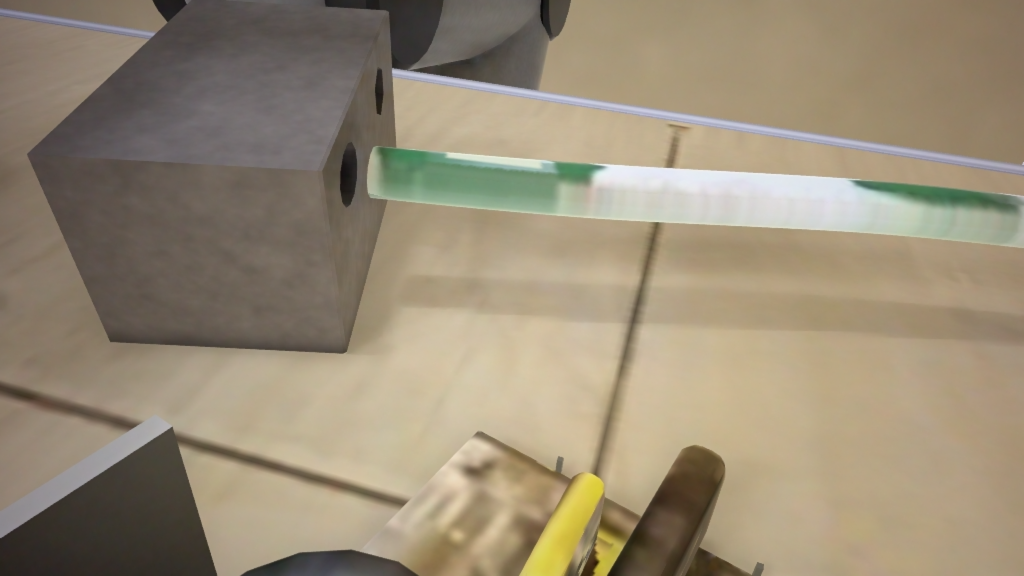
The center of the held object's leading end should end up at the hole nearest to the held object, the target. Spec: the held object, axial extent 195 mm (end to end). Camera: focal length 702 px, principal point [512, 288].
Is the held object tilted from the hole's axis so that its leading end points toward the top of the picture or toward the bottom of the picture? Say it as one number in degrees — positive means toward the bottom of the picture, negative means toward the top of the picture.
-1

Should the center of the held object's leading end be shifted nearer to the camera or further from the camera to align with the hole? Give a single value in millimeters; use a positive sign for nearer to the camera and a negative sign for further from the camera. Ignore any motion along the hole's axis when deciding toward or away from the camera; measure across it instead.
6

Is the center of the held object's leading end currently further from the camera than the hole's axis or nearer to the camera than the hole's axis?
further

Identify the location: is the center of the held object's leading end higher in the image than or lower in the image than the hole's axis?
higher

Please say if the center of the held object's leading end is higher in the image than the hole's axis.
yes

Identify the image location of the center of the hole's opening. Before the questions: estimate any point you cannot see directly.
[349, 175]

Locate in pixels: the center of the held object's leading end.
[372, 171]

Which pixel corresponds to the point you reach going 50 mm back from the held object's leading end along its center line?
[651, 194]

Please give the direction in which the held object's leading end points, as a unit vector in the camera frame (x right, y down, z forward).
[-1.00, -0.08, -0.03]

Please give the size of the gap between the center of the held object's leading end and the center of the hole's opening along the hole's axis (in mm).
3 mm

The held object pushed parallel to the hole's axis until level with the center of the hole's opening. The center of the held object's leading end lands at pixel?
[355, 170]

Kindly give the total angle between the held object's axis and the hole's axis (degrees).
1 degree
